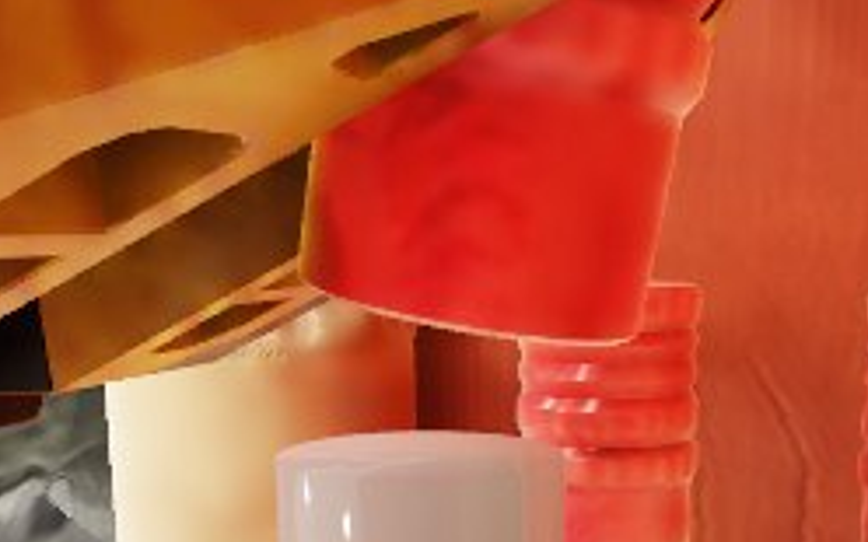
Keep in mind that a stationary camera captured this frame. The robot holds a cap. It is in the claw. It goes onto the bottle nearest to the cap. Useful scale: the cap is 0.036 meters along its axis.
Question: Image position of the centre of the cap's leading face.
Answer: (469, 310)
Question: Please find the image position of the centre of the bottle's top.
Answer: (421, 452)
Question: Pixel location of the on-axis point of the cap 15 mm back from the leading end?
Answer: (510, 48)
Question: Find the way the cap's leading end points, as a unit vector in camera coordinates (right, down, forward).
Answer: [-0.18, 0.94, 0.30]
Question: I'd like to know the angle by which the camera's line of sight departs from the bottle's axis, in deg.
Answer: 80°
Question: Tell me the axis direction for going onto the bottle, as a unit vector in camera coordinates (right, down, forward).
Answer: [0.00, 0.97, 0.25]
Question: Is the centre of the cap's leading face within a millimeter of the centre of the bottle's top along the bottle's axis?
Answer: no
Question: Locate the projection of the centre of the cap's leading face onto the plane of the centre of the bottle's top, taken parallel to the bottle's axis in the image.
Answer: (472, 457)
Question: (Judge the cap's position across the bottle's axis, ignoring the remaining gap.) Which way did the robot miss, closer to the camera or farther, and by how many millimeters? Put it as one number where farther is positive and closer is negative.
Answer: -2 mm
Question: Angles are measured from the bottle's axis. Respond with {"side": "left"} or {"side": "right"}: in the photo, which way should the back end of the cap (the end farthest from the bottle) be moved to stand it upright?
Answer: {"side": "left"}
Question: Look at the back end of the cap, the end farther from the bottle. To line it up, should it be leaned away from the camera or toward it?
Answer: Away
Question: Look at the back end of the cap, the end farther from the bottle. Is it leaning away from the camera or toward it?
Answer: Toward it
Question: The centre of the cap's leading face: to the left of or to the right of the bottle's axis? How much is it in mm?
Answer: right, 3 mm
